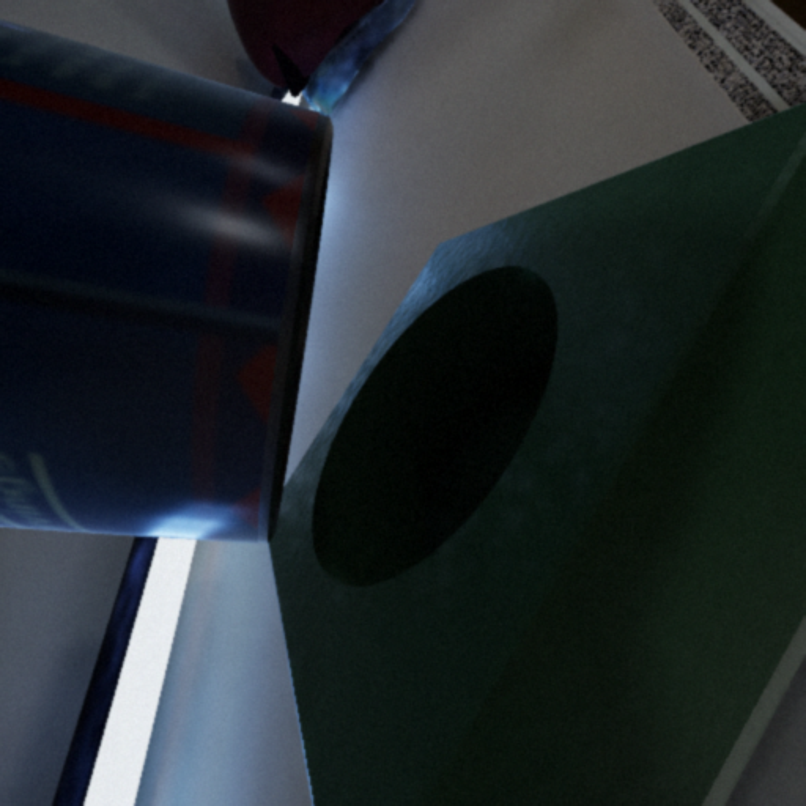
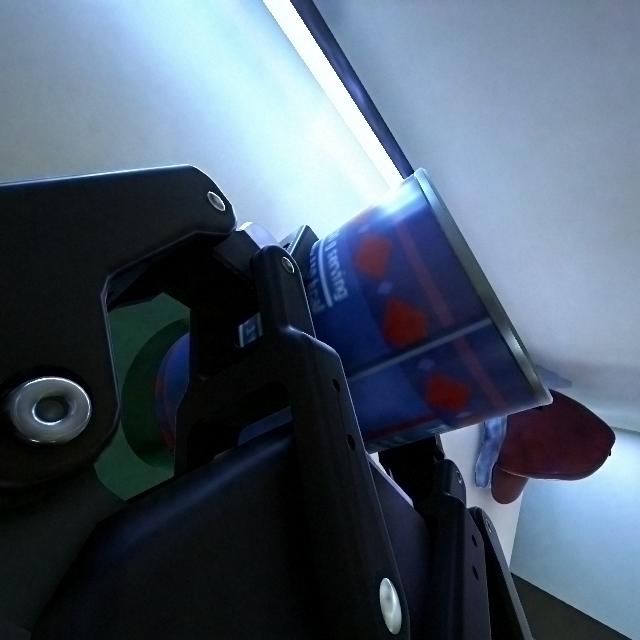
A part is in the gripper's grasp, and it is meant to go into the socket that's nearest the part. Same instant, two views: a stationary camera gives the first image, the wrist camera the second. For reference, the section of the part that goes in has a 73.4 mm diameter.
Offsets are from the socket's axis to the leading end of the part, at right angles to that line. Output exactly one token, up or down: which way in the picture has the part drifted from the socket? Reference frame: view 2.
down
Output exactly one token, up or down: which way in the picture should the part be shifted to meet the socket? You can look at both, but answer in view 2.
up
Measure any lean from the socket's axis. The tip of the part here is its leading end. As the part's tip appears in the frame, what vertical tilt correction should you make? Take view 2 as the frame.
Tip tilted up
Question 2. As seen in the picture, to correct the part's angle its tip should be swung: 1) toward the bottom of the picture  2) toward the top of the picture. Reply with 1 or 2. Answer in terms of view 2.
2
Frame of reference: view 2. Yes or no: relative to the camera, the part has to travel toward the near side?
No
